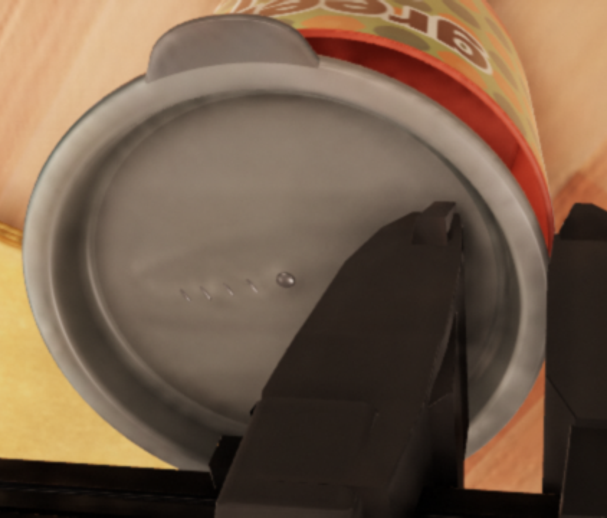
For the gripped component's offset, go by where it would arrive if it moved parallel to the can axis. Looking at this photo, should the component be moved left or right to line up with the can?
It should be moved right.

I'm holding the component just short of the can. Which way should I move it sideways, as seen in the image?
Right.

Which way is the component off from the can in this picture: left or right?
left

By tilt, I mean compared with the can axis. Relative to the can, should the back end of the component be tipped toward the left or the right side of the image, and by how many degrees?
Toward the right side, 2 degrees

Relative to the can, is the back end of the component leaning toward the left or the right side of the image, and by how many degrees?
Toward the left side, 2 degrees

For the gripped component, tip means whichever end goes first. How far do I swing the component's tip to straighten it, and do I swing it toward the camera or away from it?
2°, away from the camera

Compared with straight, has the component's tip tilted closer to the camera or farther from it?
Closer to the camera.
